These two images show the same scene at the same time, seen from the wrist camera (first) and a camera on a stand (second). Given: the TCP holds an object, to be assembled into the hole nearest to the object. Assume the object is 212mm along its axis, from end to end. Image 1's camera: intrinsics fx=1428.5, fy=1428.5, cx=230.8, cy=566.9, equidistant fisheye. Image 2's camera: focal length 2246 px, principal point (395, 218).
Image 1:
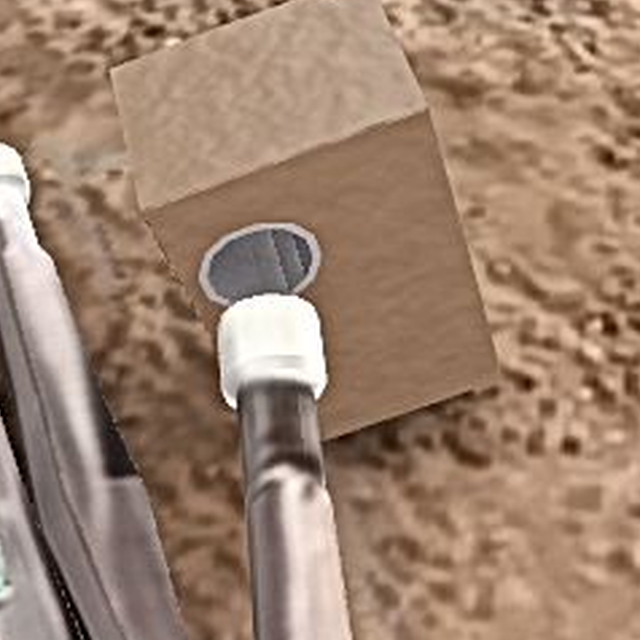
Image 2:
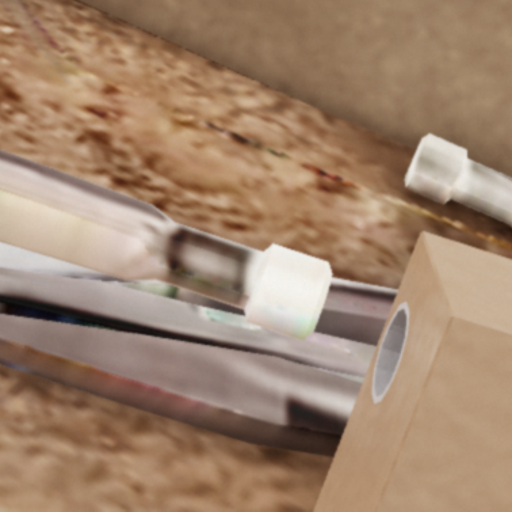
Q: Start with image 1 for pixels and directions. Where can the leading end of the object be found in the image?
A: (267, 319)
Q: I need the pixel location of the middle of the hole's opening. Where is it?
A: (260, 266)
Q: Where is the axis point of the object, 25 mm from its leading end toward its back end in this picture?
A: (278, 423)
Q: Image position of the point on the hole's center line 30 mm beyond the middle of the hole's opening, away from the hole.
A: (291, 374)
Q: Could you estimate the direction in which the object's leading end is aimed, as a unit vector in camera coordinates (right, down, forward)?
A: [-0.07, -0.88, 0.48]
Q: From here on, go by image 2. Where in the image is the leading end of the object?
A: (322, 303)
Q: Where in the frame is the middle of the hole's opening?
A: (390, 352)
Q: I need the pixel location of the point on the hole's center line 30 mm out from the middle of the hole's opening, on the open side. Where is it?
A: (274, 317)
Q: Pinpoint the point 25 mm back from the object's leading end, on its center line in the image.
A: (224, 271)
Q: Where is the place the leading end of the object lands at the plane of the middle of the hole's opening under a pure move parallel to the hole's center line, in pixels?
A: (399, 327)
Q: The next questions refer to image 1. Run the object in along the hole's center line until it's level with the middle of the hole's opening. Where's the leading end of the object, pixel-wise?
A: (247, 249)
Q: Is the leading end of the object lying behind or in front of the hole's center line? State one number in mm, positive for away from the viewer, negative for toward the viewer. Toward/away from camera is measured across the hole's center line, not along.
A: -6
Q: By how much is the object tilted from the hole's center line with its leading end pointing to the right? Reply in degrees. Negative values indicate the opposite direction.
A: 8
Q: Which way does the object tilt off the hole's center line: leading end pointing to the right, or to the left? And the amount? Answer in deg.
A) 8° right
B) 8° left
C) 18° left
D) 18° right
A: A
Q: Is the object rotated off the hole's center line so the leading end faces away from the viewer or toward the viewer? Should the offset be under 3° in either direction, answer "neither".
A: neither
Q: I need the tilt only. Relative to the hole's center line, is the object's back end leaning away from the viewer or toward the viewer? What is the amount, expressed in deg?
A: away, 2°
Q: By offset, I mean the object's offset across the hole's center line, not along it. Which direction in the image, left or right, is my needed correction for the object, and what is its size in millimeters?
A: Right, 2 mm
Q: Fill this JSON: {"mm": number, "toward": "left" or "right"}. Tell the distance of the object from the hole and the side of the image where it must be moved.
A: {"mm": 2, "toward": "right"}
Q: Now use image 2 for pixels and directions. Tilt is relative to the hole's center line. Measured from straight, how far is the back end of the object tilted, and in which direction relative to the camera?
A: 8°, away from the camera
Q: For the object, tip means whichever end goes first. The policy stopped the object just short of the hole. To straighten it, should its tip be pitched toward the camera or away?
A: Its tip should be pitched away from the camera.
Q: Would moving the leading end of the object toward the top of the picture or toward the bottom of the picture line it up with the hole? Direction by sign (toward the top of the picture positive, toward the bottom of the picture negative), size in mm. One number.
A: -6
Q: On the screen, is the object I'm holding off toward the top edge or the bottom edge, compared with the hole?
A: top
